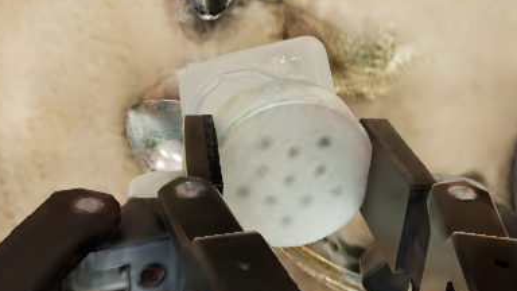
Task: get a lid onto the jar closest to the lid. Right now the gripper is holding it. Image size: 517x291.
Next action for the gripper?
Tilt the lid's rear end 15.3° left and 12.8° up in the image, pivoting on its leading end. Shift the lid 11 mm left and 2 mm up in the image. Then push it straight on.
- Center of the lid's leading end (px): x=279, y=150
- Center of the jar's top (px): x=244, y=134
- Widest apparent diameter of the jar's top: 128 px
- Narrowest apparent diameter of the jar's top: 123 px
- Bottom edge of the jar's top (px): x=243, y=196
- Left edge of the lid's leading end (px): x=200, y=155
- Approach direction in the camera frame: [0.21, -0.18, 0.96]
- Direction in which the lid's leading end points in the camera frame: [-0.06, -0.40, 0.92]
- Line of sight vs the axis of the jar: 13.2°
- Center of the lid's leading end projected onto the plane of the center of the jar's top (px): x=282, y=143
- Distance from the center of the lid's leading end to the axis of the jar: 11 mm
